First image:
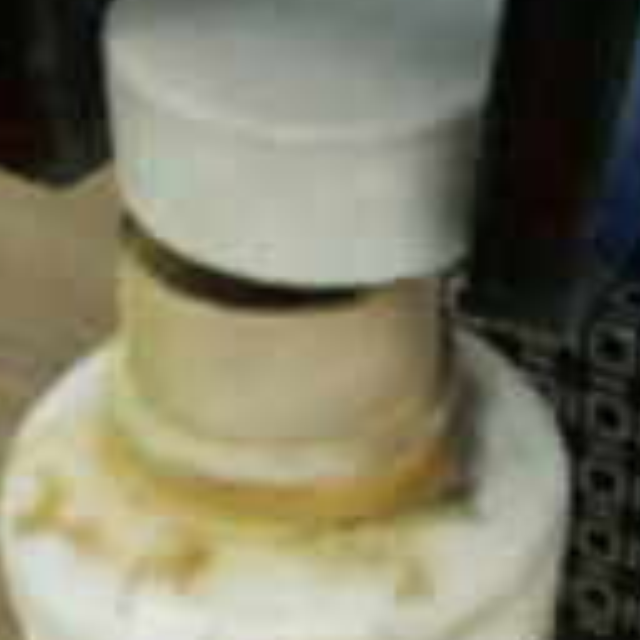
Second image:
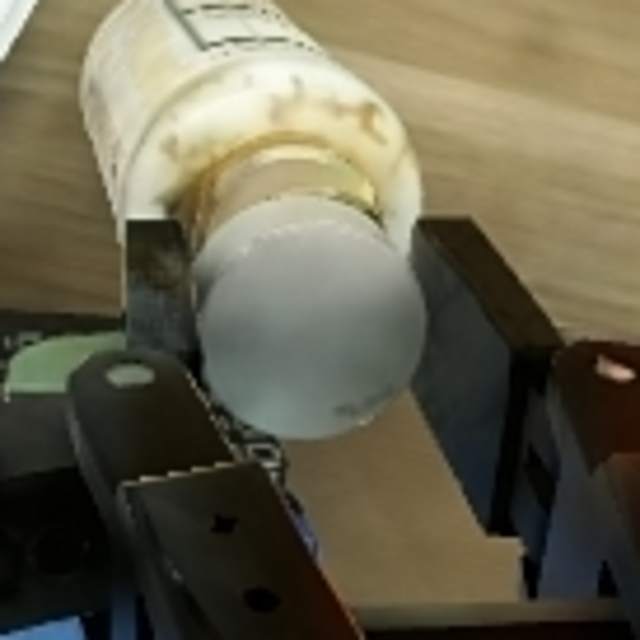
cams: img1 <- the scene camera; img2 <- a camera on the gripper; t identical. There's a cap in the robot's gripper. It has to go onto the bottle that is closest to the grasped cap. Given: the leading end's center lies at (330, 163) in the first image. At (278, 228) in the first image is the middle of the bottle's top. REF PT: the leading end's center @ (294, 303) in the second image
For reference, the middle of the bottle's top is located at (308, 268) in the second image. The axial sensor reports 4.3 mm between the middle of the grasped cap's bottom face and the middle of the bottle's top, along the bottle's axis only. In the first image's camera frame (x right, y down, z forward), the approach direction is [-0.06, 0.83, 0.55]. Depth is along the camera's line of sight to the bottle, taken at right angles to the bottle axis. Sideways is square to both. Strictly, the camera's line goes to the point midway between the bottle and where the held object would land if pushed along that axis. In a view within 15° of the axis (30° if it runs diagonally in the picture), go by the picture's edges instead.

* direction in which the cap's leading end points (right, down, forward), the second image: [-0.06, -0.30, 0.95]
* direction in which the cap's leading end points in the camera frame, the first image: [-0.09, 0.78, 0.62]
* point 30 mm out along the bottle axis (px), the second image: (376, 376)
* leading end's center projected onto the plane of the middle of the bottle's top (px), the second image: (286, 289)
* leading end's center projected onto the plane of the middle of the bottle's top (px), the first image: (331, 218)
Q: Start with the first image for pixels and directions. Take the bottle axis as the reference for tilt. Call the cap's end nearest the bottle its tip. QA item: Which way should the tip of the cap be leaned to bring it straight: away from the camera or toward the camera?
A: The tip should be leaned 5° toward the camera.
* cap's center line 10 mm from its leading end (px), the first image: (328, 31)
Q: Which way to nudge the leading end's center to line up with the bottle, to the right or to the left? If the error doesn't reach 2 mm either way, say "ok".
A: left
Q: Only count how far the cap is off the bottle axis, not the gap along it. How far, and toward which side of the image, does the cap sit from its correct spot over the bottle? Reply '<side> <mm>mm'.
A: right 3.6mm
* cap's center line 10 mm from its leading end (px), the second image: (310, 332)
